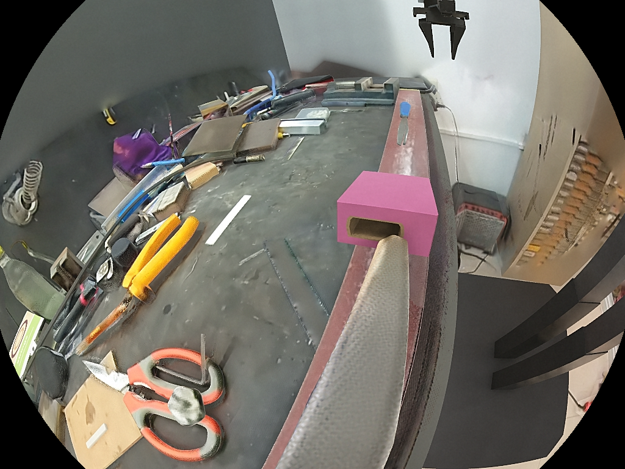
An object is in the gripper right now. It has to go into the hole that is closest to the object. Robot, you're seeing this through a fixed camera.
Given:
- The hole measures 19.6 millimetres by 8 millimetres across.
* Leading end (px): (396, 236)
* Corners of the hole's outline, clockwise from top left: (349, 216), (402, 224), (399, 243), (349, 235)
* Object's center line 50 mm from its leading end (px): (367, 365)
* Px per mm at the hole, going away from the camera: 2.4
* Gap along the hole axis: 1.8 mm
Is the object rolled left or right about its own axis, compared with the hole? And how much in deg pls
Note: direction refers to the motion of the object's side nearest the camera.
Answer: 0°
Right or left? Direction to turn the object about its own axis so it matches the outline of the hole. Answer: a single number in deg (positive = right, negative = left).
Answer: 0
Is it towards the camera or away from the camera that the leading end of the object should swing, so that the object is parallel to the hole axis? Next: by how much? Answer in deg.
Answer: Away, 1°
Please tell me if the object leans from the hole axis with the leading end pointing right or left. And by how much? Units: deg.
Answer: Left, 1°
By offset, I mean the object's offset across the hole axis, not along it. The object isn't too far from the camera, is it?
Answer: No, it isn't.
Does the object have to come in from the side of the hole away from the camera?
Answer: No
